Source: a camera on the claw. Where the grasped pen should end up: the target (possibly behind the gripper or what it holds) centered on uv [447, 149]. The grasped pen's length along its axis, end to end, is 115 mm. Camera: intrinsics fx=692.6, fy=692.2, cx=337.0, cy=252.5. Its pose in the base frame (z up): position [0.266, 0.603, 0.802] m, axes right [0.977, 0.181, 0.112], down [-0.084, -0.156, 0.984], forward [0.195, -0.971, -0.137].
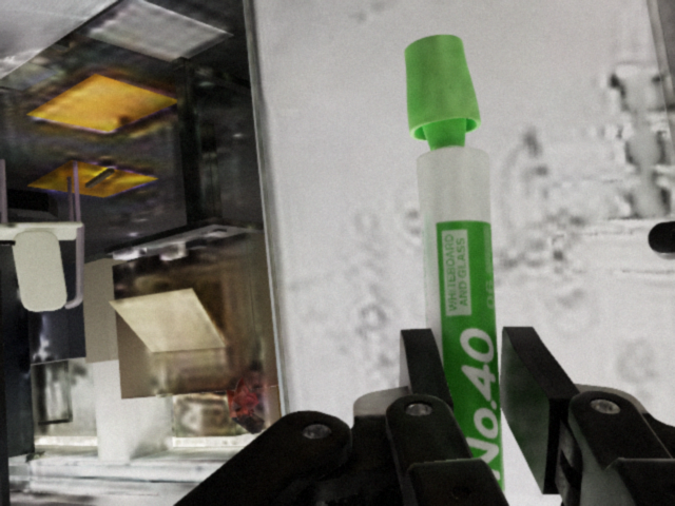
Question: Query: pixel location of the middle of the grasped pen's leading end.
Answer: [452, 157]

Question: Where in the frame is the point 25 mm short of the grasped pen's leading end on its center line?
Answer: [457, 253]

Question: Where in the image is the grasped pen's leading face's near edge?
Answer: [450, 146]

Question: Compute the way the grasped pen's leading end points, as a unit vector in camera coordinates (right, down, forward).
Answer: [-0.02, -0.99, 0.15]

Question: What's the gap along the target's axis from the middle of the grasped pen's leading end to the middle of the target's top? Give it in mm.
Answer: 2.8 mm

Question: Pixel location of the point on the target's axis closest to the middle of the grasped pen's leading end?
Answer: [449, 160]

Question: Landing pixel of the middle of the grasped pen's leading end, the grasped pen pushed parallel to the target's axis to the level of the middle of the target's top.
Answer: [450, 146]

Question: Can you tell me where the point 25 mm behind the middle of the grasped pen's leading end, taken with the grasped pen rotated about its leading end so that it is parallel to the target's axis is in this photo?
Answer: [465, 253]

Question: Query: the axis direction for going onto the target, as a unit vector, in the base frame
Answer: [0.00, 0.00, -1.00]

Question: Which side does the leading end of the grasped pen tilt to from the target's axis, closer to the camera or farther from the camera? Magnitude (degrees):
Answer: 2 degrees farther

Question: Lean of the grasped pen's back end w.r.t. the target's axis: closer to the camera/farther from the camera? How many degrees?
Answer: 2 degrees closer

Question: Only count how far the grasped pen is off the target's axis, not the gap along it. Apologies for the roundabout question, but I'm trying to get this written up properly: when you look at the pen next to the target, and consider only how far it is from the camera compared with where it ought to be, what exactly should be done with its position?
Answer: Move it farther from the camera

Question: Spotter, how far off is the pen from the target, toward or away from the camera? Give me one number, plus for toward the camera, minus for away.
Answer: +2.7 mm

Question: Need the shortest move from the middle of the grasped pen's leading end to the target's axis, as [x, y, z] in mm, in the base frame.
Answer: [0.2, -2.8, 0.0]

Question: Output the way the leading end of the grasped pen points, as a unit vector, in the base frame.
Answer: [0.09, 0.00, -1.00]

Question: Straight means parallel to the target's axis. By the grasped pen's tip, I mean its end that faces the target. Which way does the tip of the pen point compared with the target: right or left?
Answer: Right

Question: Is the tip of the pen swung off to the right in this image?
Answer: Yes.
